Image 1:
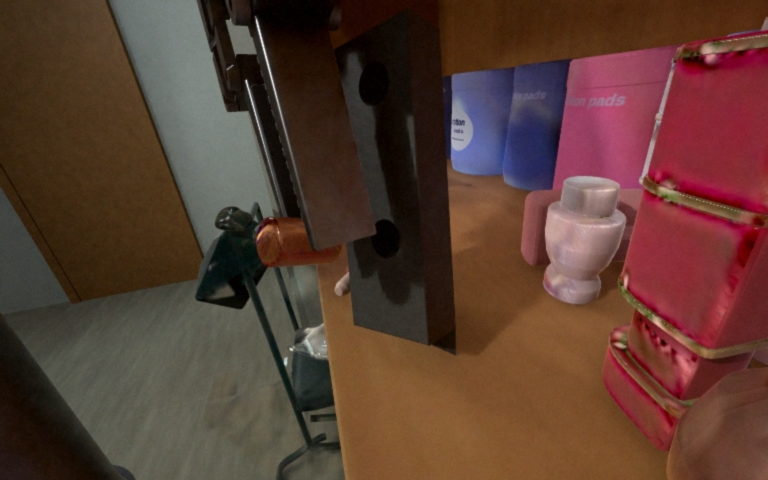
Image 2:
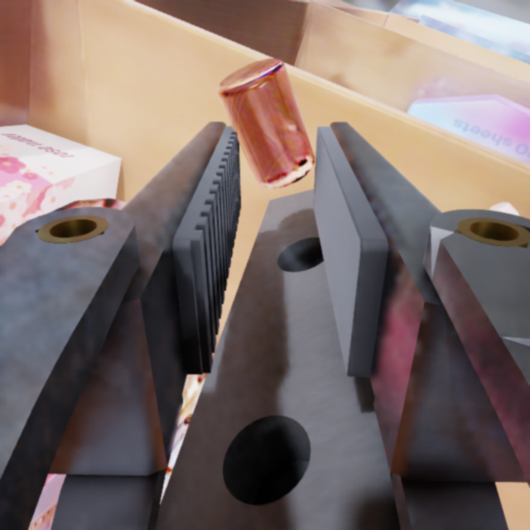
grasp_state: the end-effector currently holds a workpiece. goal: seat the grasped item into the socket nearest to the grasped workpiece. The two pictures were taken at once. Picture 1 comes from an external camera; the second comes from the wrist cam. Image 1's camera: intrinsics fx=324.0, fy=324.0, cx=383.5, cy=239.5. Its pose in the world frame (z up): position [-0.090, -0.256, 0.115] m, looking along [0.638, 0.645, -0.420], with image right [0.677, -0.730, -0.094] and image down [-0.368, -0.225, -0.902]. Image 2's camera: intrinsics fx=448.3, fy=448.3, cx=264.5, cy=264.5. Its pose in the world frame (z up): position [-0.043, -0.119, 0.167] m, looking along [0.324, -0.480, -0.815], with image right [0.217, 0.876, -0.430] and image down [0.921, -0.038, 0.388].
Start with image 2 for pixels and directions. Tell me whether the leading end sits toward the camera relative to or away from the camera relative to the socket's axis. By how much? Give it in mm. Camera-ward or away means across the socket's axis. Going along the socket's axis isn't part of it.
3.5 mm toward
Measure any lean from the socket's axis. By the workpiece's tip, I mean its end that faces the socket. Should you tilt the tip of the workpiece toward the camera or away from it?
toward
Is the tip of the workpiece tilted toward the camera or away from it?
away
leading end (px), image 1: (330,241)
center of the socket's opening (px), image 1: (385,239)
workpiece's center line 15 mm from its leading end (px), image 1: (293,241)
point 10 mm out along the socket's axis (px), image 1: (368,242)
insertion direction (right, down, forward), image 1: [0.65, -0.14, 0.74]
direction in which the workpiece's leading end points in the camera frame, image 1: [0.67, 0.00, 0.74]
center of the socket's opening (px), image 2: (304,253)
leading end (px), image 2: (285,171)
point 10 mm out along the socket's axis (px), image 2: (293,224)
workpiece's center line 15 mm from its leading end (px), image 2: (264,115)
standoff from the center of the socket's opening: 26.0 mm
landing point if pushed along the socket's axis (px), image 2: (316,256)
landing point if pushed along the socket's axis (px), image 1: (377,232)
